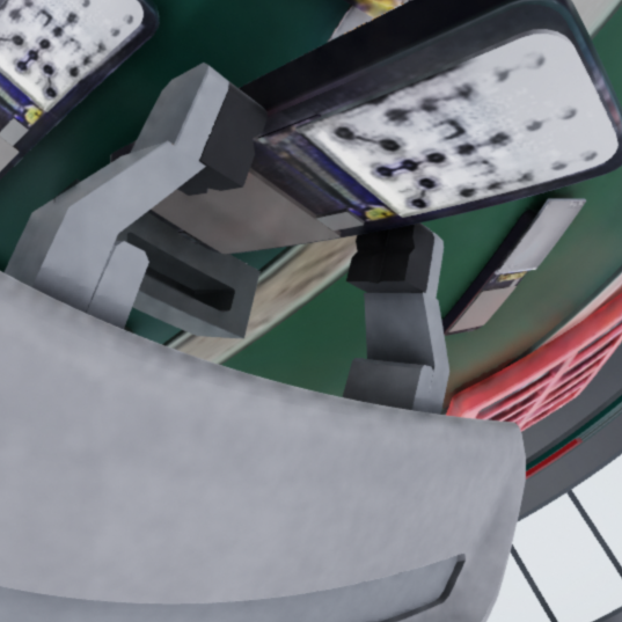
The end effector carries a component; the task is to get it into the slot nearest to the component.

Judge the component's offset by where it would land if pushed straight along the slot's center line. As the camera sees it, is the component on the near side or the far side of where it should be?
the near side
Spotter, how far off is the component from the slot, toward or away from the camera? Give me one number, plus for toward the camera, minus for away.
+14.5 mm
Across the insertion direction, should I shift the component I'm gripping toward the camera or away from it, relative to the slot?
I should shift it away from the camera.
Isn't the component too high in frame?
Yes
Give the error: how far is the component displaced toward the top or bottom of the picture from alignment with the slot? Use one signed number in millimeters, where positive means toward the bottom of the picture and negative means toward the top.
-23.5 mm
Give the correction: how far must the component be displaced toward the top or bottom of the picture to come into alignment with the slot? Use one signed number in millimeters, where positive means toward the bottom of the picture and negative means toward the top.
+23.5 mm
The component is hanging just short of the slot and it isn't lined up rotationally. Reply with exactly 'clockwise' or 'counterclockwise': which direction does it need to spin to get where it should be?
counterclockwise
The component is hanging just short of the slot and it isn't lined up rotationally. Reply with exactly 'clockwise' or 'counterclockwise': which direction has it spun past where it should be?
clockwise
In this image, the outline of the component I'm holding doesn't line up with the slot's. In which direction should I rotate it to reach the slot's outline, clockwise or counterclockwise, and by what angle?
Counterclockwise, 2°.
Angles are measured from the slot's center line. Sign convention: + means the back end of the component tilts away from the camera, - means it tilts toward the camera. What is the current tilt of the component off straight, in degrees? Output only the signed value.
-5
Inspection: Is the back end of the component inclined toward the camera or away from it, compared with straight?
The back end is inclined 5° toward the camera.
